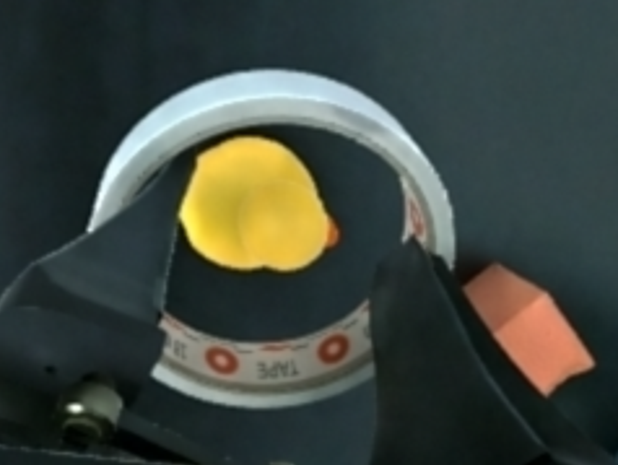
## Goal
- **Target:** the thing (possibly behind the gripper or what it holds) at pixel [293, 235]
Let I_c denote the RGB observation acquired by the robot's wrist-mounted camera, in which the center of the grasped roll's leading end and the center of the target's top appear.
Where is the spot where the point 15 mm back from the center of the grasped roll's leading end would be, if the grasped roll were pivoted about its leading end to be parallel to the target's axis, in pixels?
(276, 246)
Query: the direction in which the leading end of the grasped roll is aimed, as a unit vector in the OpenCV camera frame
[-0.04, -0.40, 0.92]
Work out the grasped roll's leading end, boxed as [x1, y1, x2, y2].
[96, 70, 429, 358]
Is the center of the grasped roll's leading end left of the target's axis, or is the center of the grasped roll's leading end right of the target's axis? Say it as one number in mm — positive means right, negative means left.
-12
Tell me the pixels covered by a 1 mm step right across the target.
3.3
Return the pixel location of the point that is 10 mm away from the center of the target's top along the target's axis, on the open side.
(301, 245)
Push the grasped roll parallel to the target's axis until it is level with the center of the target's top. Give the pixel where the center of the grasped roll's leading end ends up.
(254, 214)
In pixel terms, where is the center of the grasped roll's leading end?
(265, 230)
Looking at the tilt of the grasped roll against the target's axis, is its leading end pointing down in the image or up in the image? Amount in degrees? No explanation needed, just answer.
up, 16.6°
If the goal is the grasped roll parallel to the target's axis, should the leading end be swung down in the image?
yes
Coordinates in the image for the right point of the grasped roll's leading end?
(429, 231)
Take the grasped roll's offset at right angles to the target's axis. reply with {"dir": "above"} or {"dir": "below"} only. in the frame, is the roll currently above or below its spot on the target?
{"dir": "above"}
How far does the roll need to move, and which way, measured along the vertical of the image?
7 mm toward the bottom
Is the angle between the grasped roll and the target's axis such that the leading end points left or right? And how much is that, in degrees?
right, 4.5°
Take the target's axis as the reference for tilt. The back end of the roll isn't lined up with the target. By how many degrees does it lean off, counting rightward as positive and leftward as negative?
-4.5°
